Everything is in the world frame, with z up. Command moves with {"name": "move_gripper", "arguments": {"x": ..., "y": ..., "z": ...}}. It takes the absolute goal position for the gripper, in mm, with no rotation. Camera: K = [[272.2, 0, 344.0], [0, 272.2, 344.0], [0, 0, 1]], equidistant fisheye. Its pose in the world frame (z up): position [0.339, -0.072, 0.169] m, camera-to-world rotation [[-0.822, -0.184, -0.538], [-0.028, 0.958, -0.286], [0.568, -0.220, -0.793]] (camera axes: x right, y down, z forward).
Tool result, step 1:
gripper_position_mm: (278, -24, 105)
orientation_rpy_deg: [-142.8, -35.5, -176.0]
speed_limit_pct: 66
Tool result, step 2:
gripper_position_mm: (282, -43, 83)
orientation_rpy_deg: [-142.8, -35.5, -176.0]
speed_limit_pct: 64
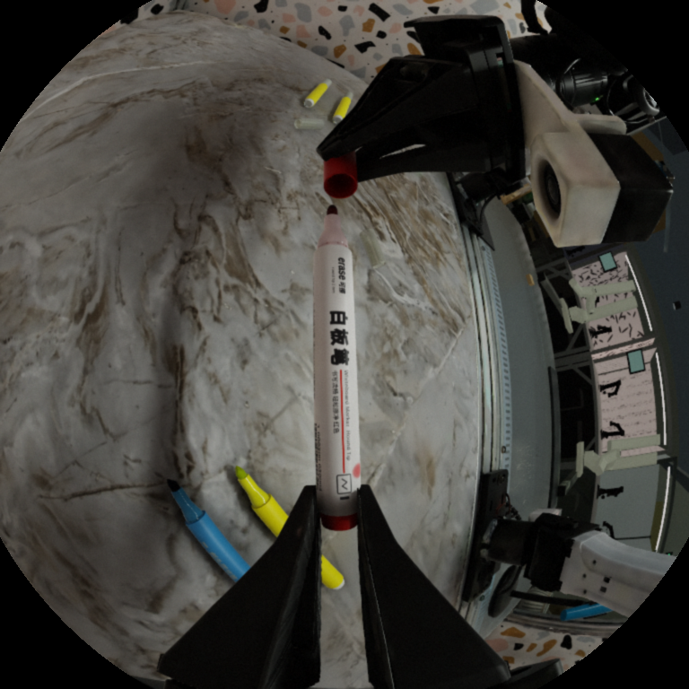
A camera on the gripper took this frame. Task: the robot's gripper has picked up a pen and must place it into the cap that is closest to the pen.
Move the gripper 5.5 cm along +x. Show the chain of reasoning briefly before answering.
Now at (282, -43, 83)
Move by (55, 0, 0)
x: 282 + 55 = 337
y: -43 + 0 = -43
z: 83 + 0 = 83
Answer: {"name": "move_gripper", "arguments": {"x": 337, "y": -43, "z": 83}}
